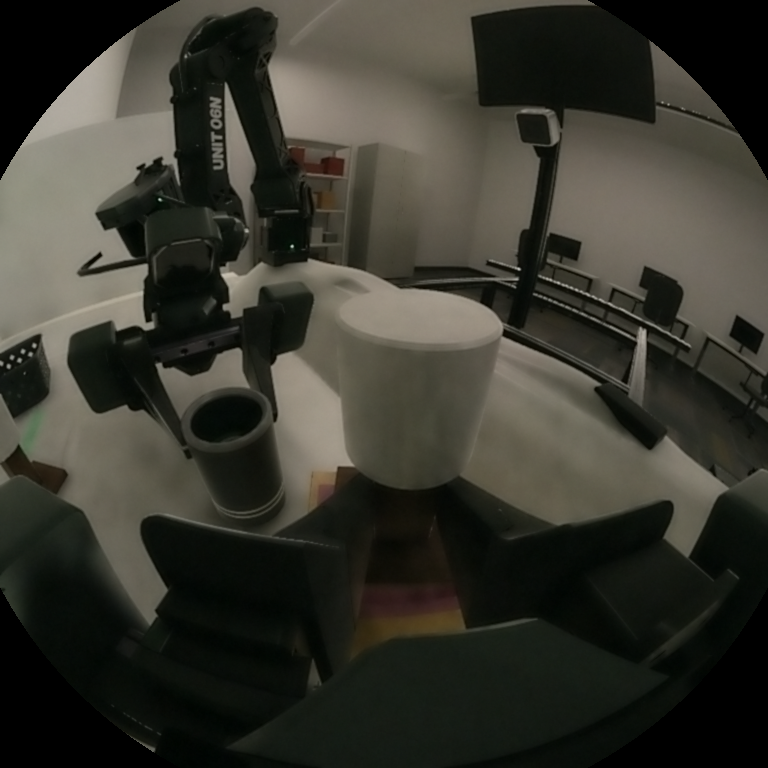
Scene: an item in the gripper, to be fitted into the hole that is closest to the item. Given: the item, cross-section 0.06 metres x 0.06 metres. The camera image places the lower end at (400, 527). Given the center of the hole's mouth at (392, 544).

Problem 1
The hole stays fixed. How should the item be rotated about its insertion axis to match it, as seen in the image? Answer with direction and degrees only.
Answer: counterclockwise 5 degrees

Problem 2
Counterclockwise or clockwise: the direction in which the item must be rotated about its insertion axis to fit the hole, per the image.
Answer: counterclockwise

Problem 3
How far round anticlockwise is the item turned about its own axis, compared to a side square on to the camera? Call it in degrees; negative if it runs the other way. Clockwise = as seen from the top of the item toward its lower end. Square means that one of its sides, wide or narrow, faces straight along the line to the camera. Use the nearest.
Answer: 8

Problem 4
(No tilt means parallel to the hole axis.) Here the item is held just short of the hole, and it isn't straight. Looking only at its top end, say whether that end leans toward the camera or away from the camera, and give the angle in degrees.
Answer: Toward the camera, 2°

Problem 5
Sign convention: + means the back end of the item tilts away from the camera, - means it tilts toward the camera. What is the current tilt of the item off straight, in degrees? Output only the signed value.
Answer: -2

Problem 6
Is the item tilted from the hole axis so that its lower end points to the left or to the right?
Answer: Right
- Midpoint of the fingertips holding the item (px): (404, 483)
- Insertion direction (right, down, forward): [-0.10, 0.84, 0.53]
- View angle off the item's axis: 30°
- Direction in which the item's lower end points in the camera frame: [-0.02, 0.84, 0.54]
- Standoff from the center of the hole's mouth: 18.3 mm
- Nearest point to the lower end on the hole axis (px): (397, 525)
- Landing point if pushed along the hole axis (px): (394, 545)
